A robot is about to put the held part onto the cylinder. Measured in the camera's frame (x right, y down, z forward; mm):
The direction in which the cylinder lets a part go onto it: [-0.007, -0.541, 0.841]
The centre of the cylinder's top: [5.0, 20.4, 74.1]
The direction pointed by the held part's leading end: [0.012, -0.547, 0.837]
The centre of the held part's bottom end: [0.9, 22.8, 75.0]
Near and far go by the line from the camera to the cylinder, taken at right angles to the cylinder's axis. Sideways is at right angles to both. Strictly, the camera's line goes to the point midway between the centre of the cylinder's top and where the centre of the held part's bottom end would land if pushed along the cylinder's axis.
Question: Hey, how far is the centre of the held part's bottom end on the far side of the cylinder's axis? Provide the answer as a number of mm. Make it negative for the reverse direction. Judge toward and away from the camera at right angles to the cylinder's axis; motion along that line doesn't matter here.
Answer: +2

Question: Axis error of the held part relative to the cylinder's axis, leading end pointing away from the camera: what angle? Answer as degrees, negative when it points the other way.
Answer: -0.4

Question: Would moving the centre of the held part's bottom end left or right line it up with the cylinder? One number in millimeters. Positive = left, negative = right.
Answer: -4

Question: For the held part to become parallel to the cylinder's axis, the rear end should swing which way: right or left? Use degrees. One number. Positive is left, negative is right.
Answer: -1.1
